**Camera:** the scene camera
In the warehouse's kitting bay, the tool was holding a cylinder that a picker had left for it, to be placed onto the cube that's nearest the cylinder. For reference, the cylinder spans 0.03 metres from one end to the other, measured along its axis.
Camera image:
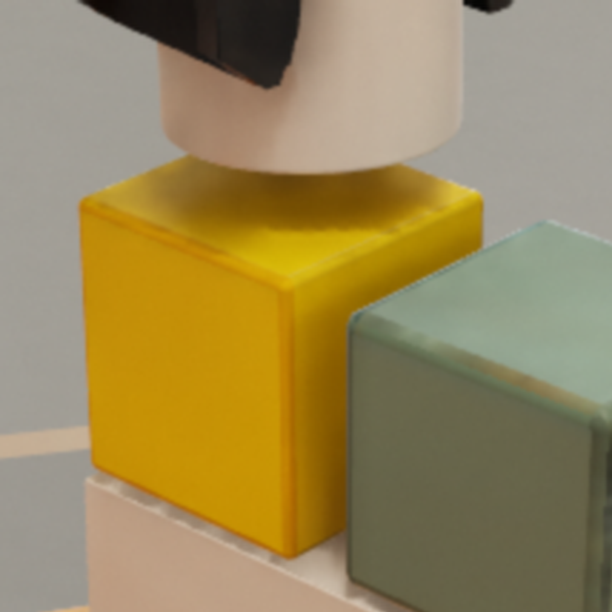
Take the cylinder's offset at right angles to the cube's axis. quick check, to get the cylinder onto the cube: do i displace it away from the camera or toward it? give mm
toward the camera, 3.1 mm
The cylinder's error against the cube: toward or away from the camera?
Away
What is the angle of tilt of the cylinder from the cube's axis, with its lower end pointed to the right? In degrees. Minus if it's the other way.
1
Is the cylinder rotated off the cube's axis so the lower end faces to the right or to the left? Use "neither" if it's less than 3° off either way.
neither
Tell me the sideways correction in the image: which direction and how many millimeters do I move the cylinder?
Left, 2.8 mm
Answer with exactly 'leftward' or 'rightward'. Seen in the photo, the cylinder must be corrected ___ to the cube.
leftward
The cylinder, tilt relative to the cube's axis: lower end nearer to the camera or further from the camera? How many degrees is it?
3° nearer
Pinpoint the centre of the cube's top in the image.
(282, 191)
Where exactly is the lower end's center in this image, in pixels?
(311, 123)
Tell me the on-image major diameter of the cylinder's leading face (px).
300
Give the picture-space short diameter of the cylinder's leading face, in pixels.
101
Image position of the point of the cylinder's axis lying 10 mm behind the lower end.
(309, 21)
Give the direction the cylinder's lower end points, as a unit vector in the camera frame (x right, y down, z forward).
[0.00, 0.89, 0.46]
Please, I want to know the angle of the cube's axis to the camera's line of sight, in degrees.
67
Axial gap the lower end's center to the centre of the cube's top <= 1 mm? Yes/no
no
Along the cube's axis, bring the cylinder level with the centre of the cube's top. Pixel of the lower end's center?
(311, 178)
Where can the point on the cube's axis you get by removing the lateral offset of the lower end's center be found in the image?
(281, 135)
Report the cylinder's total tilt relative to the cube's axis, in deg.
3
